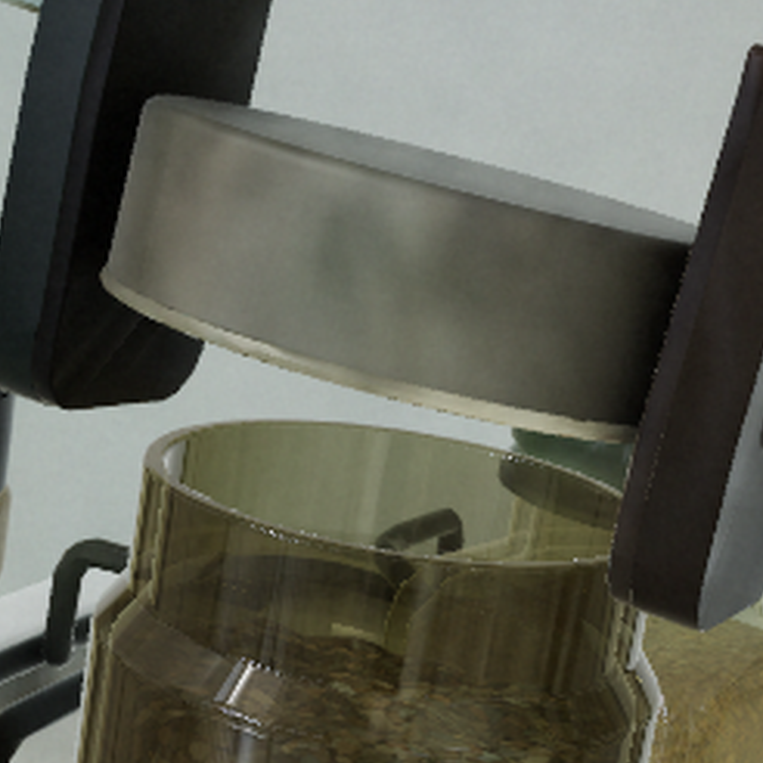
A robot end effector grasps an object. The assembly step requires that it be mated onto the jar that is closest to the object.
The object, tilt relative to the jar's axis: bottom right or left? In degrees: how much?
left, 5 deg

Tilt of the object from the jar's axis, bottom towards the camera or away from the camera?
towards

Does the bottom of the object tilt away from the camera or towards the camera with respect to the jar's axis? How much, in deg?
towards, 3 deg

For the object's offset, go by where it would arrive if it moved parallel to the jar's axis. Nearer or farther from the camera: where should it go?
farther

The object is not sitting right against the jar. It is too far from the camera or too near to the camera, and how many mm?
Too near to the camera, by 4.1 mm.

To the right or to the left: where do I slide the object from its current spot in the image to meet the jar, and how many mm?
To the right, 1.1 mm

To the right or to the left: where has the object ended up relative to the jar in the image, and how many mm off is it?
To the left, 1.1 mm

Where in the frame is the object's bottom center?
[410, 354]

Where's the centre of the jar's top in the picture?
[404, 485]

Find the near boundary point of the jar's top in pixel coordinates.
[394, 557]

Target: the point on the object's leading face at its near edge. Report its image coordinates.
[402, 404]

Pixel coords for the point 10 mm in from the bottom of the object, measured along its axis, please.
[444, 219]

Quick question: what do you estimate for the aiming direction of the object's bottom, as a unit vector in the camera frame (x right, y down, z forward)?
[-0.25, 0.95, 0.19]

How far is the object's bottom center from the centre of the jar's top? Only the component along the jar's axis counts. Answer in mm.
10.7 mm

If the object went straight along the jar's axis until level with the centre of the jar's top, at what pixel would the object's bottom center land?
[387, 496]
